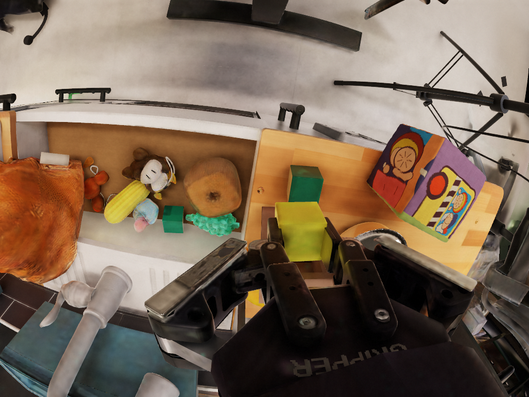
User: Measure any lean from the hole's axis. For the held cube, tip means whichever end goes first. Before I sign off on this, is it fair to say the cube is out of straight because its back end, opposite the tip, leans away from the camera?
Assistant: No
